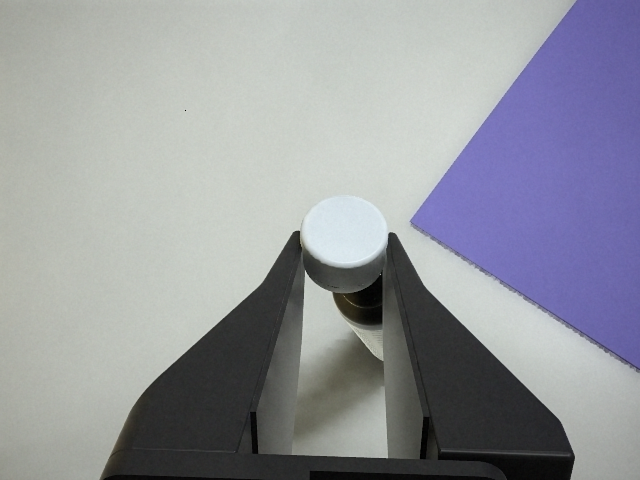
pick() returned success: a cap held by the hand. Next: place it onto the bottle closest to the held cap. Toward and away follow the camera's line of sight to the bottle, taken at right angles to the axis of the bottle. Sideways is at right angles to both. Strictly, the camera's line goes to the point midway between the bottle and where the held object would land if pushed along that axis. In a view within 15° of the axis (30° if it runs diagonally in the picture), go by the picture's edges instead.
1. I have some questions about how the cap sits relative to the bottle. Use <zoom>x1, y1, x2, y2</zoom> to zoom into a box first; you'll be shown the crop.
<zoom>290, 160, 450, 320</zoom>
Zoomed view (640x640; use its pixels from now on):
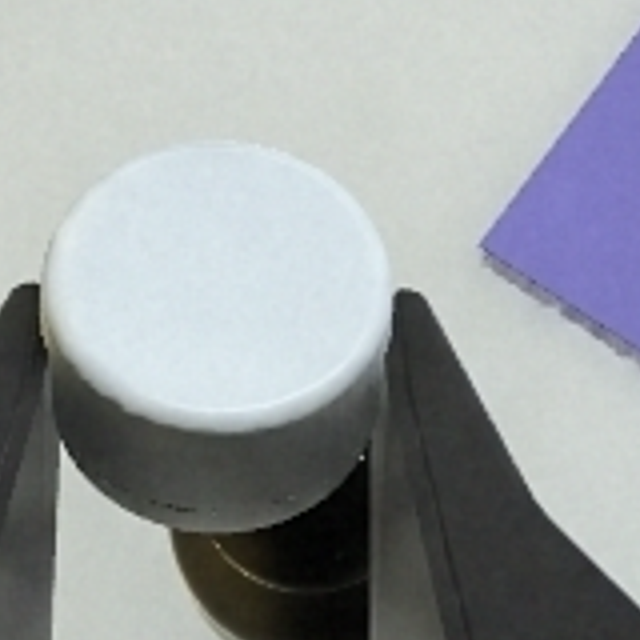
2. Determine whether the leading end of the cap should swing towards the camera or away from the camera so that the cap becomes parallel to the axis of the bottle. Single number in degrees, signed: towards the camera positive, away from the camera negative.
-4
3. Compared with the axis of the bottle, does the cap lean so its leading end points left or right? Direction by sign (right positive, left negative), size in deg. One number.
-16
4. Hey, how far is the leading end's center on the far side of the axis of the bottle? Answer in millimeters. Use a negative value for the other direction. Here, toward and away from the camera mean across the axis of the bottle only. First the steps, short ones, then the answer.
Leading end at (214, 390), bottle at (301, 462)
Gap along the axis ≈ 13.2 mm
Pushed straight on, it lands at (253, 454)
Its miss has a component of 30.6 px away from the camera
Scale that way ≈ 13.66 px/mm
Offset = 30.6 / 13.66 = 2.2 mm
Final answer: 2.2
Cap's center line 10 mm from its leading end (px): (216, 306)
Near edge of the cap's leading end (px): (294, 520)
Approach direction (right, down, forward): [0.24, 0.36, 0.90]
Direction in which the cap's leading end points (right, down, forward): [0.02, 0.54, 0.84]
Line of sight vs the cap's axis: 31°
